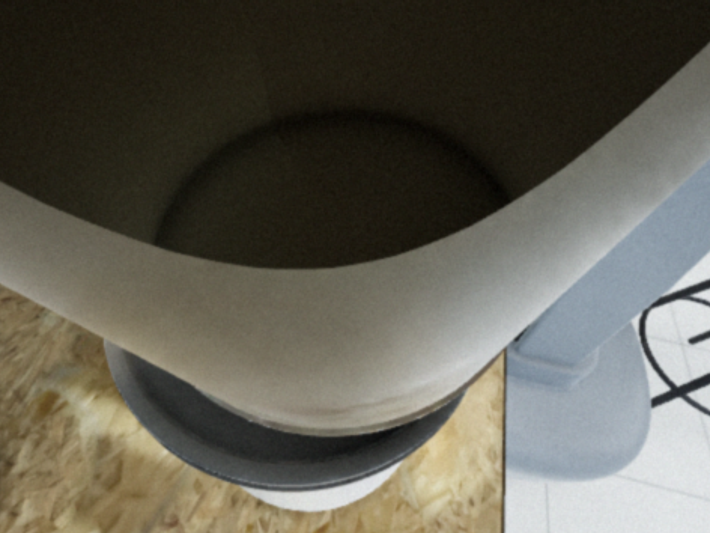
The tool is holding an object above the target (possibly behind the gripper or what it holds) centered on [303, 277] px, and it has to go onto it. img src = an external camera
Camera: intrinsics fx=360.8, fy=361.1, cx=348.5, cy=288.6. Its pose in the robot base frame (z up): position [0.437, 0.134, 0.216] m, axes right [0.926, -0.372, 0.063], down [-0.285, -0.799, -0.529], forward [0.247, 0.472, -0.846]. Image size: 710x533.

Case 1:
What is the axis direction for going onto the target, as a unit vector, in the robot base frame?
[0.00, 0.00, -1.00]
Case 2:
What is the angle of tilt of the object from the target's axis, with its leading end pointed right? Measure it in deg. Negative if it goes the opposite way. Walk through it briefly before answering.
Leading end at (335, 237)
50 mm back along its center line: (313, 58)
If it were straight, that would be at (344, 45)
The difference has a component of 31.7 px left
At about 6.01 px/mm, that's 31.7 / 6.01 = 5.3 mm
Its rear end leans asin(5.3 / 50) = 6° that way, so its leading end points right
So: +6
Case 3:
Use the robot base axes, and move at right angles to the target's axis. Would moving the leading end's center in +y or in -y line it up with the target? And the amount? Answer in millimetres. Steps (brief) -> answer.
Move right ≈ -9.8 mm, along [0.95, -0.32, 0.00]
Move away from the camera ≈ -1.5 mm, along [0.32, 0.95, 0.00]
y: -9.8 × -0.32 + -1.5 × 0.95 = 1.7 mm
So: +y, 1.7 mm
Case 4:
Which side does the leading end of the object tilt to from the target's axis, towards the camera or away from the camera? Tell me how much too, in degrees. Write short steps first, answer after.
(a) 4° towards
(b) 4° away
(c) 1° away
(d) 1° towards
If it were straight, the object would be seen about 40° from end-on
It's seen about 36° from end-on
Its rear end leans 40 - 36 = 4° towards the camera, so its leading end points away from the camera
So: b
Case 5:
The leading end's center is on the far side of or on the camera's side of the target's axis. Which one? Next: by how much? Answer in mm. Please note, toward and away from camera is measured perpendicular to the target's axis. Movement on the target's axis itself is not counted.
Far side, 1.5 mm
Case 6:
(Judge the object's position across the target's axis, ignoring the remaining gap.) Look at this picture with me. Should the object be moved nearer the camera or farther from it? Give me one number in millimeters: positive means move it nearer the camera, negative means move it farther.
+1.5 mm
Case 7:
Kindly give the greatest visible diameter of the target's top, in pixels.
351 px
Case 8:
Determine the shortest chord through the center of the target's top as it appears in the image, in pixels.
296 px
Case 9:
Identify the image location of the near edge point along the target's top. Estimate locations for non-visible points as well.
(301, 464)
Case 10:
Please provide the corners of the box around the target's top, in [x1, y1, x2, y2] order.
[123, 165, 471, 462]
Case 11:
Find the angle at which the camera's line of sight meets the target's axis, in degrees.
34°
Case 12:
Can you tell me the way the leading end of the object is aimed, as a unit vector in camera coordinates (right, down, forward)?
[0.04, 0.46, 0.89]
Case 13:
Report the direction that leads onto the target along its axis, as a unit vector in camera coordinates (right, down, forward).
[-0.06, 0.53, 0.85]
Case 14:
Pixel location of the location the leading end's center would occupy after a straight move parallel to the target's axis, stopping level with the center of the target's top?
(333, 272)
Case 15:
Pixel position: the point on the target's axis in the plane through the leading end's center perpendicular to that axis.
(300, 241)
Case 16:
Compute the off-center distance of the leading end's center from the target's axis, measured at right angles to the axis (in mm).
9.9 mm
